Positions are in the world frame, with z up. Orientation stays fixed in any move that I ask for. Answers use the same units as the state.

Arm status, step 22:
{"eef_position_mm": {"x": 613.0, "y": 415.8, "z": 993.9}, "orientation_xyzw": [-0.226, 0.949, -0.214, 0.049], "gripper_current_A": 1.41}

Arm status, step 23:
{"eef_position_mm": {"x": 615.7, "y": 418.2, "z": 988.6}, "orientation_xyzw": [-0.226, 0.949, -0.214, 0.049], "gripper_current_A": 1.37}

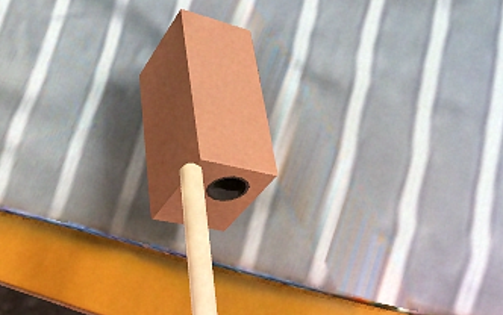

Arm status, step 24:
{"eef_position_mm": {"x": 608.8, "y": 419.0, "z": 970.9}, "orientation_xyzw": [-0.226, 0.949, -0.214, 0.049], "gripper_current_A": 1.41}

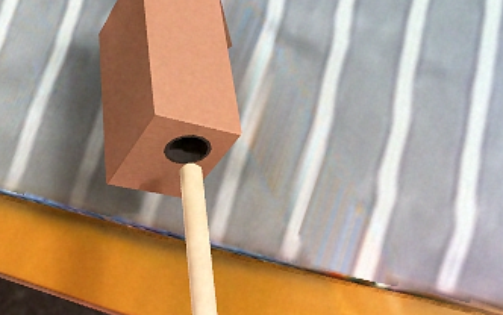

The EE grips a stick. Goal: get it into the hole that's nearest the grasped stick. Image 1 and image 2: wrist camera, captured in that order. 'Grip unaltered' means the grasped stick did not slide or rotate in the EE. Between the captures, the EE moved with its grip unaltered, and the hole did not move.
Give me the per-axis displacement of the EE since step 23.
{"x": -6.9, "y": 0.8, "z": -17.7}
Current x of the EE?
608.8
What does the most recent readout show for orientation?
[-0.226, 0.949, -0.214, 0.049]
